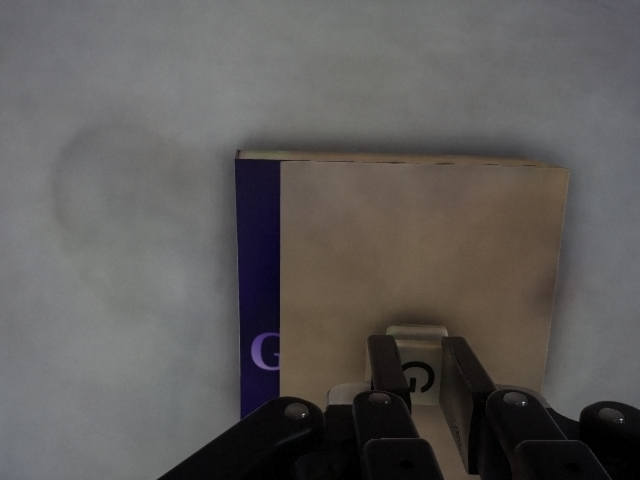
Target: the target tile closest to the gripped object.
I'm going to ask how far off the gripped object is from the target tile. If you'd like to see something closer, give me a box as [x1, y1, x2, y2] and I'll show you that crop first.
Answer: [330, 280, 470, 420]
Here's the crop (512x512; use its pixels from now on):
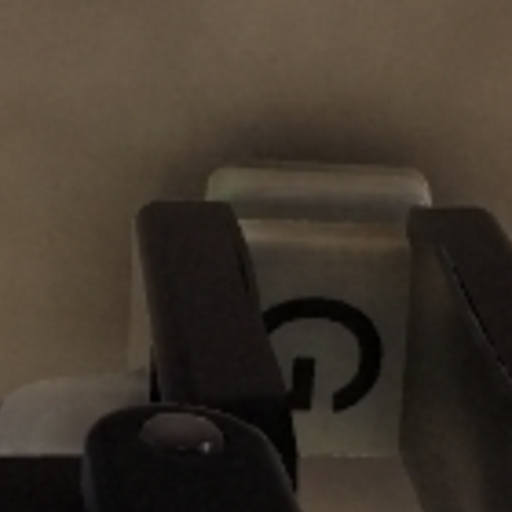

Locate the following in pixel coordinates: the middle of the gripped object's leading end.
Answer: (295, 324)

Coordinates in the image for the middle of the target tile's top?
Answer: (315, 295)

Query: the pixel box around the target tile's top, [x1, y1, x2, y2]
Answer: [197, 186, 436, 401]

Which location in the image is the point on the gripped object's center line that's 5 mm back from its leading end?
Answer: (305, 354)

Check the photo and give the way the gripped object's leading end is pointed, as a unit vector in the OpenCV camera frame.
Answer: [0.00, -0.26, 0.97]

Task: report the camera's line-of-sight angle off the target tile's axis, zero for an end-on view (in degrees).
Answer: 27°

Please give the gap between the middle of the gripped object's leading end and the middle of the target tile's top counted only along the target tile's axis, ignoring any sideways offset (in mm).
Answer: 7.9 mm

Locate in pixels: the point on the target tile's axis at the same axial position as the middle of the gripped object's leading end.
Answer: (324, 337)

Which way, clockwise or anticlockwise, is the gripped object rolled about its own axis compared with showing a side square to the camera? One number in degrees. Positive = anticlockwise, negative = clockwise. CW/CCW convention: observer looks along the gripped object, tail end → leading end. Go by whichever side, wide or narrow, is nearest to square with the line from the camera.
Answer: -20

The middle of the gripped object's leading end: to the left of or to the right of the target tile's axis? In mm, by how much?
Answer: left, 2.1 mm

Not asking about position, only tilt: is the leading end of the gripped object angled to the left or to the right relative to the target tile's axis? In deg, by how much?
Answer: left, 3°

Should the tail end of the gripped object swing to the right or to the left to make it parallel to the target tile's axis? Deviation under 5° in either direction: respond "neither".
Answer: neither

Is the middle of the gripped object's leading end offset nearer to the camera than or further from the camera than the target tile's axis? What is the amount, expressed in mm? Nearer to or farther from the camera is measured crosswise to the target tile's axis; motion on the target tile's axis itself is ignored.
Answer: nearer, 1.6 mm

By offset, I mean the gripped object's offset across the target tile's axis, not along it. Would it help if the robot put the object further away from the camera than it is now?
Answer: Yes

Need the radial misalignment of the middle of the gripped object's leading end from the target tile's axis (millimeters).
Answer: 2.7 mm
